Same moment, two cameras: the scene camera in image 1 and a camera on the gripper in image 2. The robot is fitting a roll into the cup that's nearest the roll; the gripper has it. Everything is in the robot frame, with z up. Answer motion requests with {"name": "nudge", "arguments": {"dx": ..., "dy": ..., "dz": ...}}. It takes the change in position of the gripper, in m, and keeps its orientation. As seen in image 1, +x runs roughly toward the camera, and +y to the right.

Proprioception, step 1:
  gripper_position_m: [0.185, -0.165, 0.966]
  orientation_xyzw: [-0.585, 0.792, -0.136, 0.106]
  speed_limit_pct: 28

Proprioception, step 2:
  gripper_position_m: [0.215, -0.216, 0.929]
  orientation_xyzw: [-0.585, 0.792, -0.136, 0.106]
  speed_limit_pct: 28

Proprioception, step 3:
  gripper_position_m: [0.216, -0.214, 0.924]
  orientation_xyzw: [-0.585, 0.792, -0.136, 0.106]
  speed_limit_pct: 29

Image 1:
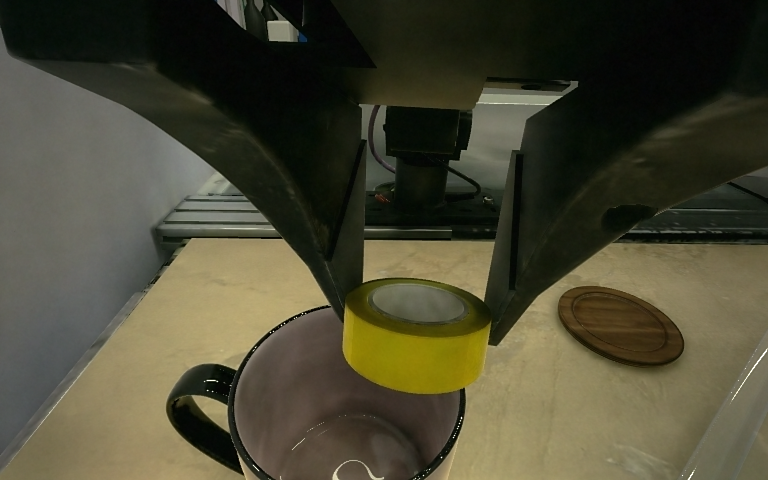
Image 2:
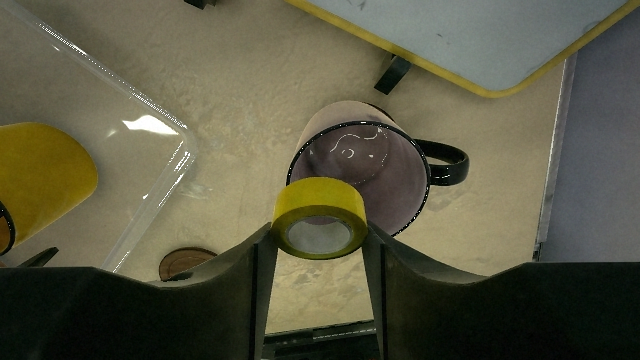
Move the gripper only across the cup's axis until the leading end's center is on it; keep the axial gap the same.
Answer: {"name": "nudge", "arguments": {"dx": -0.011, "dy": -0.021, "dz": 0.000}}
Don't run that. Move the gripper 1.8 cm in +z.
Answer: {"name": "nudge", "arguments": {"dx": 0.000, "dy": 0.000, "dz": 0.018}}
